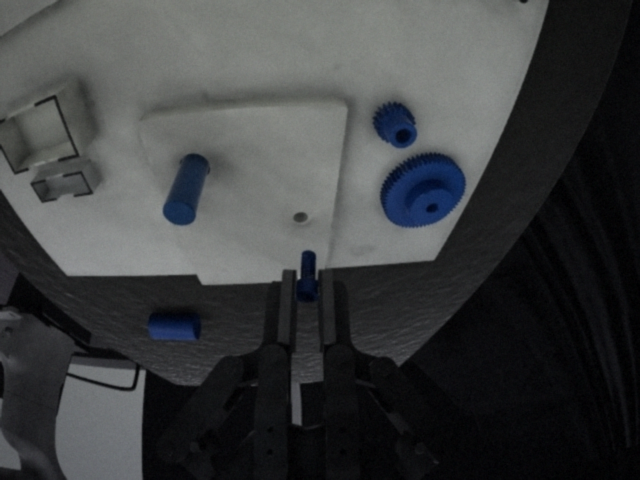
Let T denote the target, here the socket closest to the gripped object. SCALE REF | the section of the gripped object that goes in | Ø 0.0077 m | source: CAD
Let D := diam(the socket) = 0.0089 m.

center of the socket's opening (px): [300, 217]
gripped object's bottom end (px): [308, 254]
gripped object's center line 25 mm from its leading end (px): [307, 294]
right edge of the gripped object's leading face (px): [316, 254]
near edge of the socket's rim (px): [300, 212]
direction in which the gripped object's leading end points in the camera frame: [0.01, -0.75, 0.66]
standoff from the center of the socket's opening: 31.8 mm
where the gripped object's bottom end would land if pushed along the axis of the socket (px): [303, 213]
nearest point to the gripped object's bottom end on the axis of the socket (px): [305, 258]
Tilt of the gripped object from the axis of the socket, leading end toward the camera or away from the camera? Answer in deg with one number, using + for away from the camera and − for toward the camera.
2
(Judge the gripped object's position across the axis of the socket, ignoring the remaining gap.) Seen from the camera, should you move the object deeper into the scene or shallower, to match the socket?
Deeper
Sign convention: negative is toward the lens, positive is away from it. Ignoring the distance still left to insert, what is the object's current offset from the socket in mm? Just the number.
-3.7
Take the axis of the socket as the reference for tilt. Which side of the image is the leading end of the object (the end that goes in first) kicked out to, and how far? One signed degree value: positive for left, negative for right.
-7°
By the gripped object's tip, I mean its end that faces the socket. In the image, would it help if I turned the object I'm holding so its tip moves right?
No
